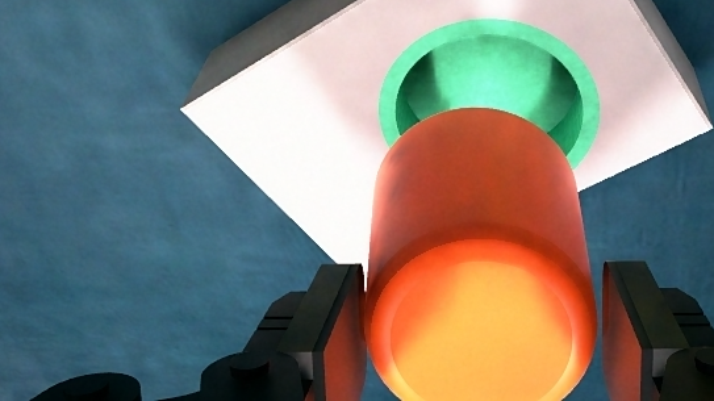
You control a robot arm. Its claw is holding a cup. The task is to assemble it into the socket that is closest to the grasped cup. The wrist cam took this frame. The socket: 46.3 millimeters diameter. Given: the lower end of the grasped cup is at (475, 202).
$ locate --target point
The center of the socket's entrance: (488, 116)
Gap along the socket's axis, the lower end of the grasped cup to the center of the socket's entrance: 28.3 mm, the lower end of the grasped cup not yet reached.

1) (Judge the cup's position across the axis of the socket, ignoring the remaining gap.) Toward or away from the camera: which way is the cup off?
Away from the camera
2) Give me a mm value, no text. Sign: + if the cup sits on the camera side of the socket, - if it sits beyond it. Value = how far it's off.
-4
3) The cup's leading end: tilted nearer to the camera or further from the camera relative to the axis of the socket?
Further
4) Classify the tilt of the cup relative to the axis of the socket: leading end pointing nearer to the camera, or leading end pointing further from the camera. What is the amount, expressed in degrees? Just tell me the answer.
15° further
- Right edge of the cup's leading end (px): (577, 205)
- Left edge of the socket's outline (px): (395, 112)
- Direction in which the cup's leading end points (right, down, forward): [0.01, -0.34, 0.94]
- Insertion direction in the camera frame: [0.03, -0.57, 0.82]
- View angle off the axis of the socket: 35°
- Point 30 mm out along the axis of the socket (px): (486, 194)
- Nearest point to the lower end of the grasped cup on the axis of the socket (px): (486, 189)
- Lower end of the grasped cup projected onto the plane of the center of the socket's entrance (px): (478, 128)
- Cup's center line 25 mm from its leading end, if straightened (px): (471, 284)
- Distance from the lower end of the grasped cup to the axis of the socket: 0.5 cm
